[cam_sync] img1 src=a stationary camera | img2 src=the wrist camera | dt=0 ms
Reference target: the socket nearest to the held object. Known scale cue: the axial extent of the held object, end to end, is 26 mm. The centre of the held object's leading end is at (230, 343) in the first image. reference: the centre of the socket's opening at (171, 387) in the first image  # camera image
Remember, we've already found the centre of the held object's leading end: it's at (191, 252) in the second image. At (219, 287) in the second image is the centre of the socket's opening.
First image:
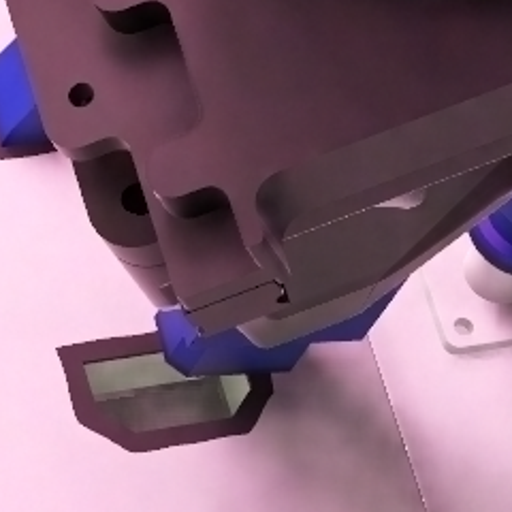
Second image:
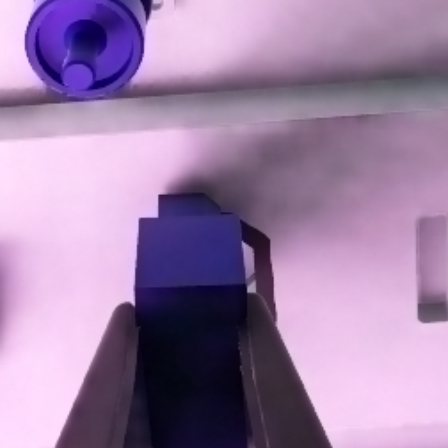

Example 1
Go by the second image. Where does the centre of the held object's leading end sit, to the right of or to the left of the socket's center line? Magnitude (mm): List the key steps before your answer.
Leading end at (191, 252), socket at (219, 287)
Gap along the axis ≈ 2.1 mm
Pushed straight in, it lands at (191, 242)
Its miss has a component of 27.3 px to the left
Scale that way ≈ 7.61 px/mm
Offset = 27.3 / 7.61 = 3.6 mm
Final answer: 3.6 mm left
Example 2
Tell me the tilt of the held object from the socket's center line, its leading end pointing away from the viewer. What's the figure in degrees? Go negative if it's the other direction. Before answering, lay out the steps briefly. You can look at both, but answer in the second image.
Leading end at (191, 252)
20 mm back along its center line: (193, 340)
If it were straight, that would be at (191, 358)
The difference has a component of 17.2 px toward the viewer
At about 7.21 px/mm, that's 17.2 / 7.21 = 2.4 mm
Its tail end leans asin(2.4 / 20) = 7° that way, so its leading end points away from the viewer
Final answer: 7
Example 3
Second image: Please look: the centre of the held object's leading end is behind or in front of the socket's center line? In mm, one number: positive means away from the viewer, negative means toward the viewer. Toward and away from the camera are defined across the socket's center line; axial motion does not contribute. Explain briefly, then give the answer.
The second image: leading end at (191, 252), socket at (219, 287)
The first image: leading end at (230, 343), socket at (171, 387)
Let g be the gap along the axis, d the offset away from the second image's camera, and s the offset to the right in the second image
s ≈ -3.6 mm
In the second image it looks -4.5 mm out along the axis: 0.6 g + 0.8 d + 0.01 s = -4.5
In the first image it looks 7.1 mm out along the axis: 0.52 g - 0.48 d - 0.71 s = 7.1
Solving: g = 2.1 mm, d = -7.2 mm
Final answer: -7.2
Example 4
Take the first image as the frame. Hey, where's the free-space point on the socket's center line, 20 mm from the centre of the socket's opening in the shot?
(211, 299)
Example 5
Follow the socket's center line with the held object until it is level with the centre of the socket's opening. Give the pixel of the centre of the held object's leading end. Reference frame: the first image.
(225, 353)
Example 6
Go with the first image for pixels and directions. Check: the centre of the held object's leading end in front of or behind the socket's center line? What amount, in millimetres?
7.0 mm behind
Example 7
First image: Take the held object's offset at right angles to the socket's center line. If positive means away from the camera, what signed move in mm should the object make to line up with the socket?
-7.0 mm
